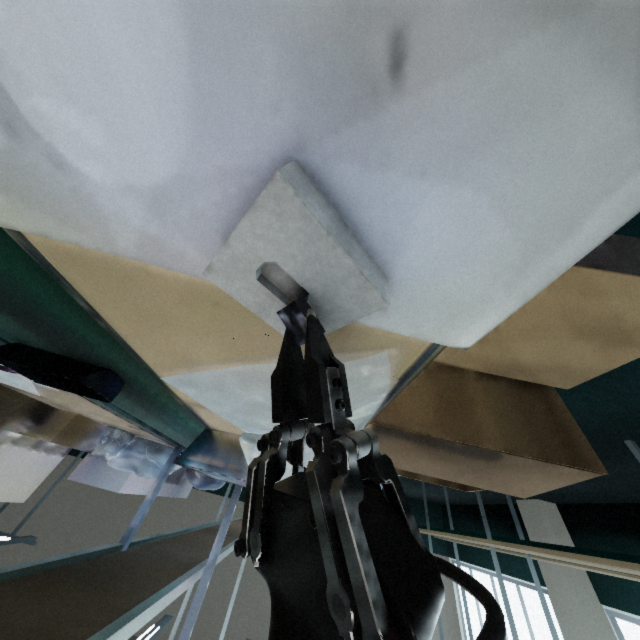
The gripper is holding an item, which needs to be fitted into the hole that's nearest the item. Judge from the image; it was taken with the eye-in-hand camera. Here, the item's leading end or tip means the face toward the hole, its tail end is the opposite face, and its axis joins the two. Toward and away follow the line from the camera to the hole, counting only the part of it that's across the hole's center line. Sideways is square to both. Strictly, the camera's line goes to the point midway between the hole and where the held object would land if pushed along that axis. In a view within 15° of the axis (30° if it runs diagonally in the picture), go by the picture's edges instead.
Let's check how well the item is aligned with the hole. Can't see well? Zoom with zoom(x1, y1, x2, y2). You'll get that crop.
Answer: zoom(230, 240, 390, 400)
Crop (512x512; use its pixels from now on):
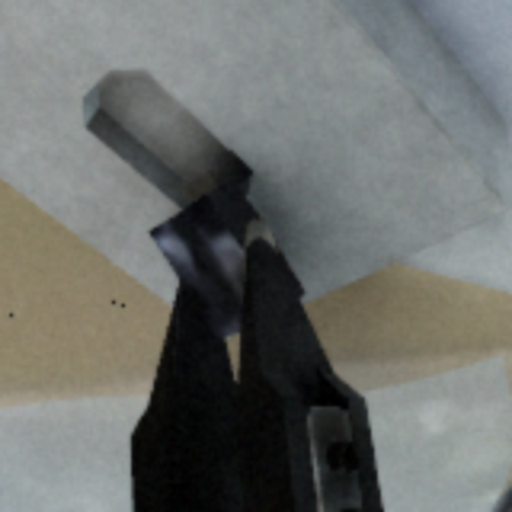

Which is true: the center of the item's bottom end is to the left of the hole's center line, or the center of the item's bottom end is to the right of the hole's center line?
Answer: right

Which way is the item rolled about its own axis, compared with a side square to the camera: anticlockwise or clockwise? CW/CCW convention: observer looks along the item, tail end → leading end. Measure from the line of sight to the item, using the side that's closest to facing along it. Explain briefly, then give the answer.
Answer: Across its leading end, its midline runs from x=234, y=222 to x=263, y=267
Square to the camera, that would run from x=232, y=223 to x=265, y=266
So it's rolled about 7° clockwise
Answer: clockwise

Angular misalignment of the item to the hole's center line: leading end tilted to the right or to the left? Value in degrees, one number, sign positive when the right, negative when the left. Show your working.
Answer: Leading end at x=248, y=245
10 mm back along its center line: x=220, y=266
If it were straight, that would be at x=237, y=280
The difference has a component of 20.8 px to the left
At about 5.14 px/mm, that's 20.8 / 5.14 = 4.0 mm
Its tail end leans asin(4.0 / 10) = 24° that way, so its leading end points to the right
Answer: 24

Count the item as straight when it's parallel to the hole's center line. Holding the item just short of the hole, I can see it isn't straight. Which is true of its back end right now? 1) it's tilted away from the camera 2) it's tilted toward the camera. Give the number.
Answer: 2

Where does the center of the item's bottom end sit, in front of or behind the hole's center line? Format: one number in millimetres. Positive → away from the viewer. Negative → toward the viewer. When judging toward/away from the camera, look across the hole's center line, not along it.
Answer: 9.8

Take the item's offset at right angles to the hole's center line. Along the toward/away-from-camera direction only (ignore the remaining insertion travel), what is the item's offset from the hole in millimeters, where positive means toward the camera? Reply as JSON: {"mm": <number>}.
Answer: {"mm": -9.8}
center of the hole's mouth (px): x=168, y=148
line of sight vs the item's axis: 43°
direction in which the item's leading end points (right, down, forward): [0.50, -0.42, 0.76]
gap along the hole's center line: 6.4 mm
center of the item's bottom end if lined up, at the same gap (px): x=157, y=168
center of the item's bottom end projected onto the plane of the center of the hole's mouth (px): x=255, y=224
